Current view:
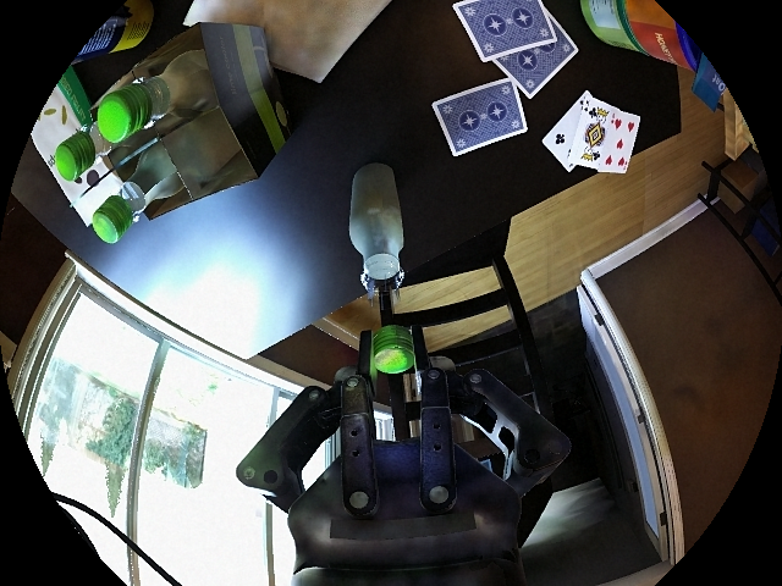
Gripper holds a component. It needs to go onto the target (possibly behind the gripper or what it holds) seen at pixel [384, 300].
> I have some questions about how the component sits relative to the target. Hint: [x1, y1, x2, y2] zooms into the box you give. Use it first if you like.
[300, 260, 430, 390]
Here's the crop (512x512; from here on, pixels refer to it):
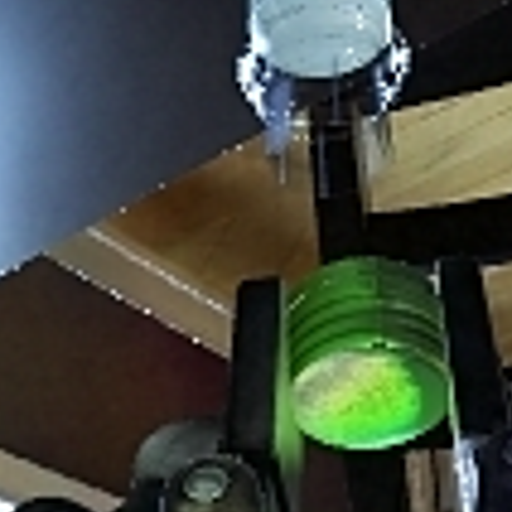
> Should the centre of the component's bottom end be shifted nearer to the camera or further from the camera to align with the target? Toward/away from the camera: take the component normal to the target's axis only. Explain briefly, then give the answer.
Leading end at (362, 313), target at (331, 161)
Gap along the axis ≈ 21.1 mm
Pushed straight on, it lands at (352, 205)
Its miss has a component of 46.0 px further from the camera
Scale that way ≈ 3.72 px/mm
Offset = 46.0 / 3.72 = 12.4 mm
=> nearer
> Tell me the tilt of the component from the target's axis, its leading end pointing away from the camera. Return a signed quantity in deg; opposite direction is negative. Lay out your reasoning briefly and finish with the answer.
Leading end at (362, 313)
10 mm back along its center line: (367, 362)
If it were straight, that would be at (367, 369)
The difference has a component of 5.7 px nearer to the camera
At about 3.05 px/mm, that's 5.7 / 3.05 = 1.9 mm
Its tail end leans asin(1.9 / 10) = 11° that way, so its leading end points further from the camera
=> +11
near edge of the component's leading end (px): (358, 256)
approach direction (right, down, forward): [-0.08, -0.76, 0.65]
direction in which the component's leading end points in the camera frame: [-0.07, -0.62, 0.78]
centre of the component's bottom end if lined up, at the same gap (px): (339, 272)
